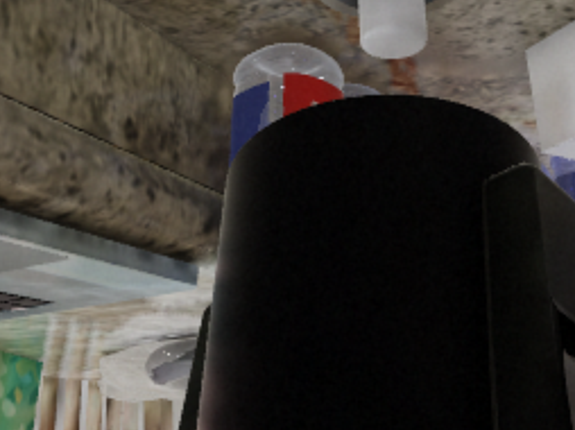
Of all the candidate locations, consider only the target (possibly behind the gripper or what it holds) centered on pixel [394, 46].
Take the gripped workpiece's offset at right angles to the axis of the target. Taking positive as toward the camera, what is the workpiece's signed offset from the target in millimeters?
-2.1 mm
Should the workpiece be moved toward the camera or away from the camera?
toward the camera
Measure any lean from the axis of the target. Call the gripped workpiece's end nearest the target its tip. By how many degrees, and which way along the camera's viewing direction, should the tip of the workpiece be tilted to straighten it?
15° toward the camera
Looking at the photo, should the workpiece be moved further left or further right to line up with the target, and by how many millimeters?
Further right, 3.0 mm
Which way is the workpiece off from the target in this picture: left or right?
left
